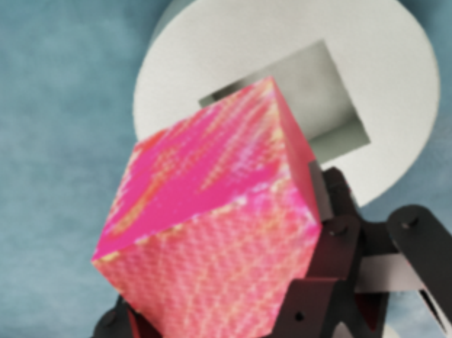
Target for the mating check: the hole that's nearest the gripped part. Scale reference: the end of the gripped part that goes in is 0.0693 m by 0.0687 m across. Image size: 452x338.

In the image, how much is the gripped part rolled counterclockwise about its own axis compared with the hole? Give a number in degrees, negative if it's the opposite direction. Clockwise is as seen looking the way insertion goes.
0
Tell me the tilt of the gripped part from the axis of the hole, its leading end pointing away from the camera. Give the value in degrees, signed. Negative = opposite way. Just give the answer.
5
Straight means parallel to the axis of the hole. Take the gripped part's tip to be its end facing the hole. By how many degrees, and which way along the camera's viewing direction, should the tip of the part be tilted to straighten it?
5° toward the camera
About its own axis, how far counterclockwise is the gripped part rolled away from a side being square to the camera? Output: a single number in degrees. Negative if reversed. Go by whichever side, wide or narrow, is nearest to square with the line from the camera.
27
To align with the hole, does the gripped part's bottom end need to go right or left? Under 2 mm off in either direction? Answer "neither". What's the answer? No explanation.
Right
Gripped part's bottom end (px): (238, 167)
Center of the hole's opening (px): (288, 122)
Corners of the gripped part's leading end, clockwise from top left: (133, 142), (271, 73), (335, 190), (211, 244)
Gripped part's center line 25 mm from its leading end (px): (239, 202)
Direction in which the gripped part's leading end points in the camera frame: [-0.03, -0.43, 0.90]
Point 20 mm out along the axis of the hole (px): (293, 145)
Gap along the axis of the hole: 34.2 mm
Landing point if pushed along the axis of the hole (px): (236, 125)
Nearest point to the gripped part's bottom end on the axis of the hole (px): (298, 163)
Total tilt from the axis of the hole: 5 degrees
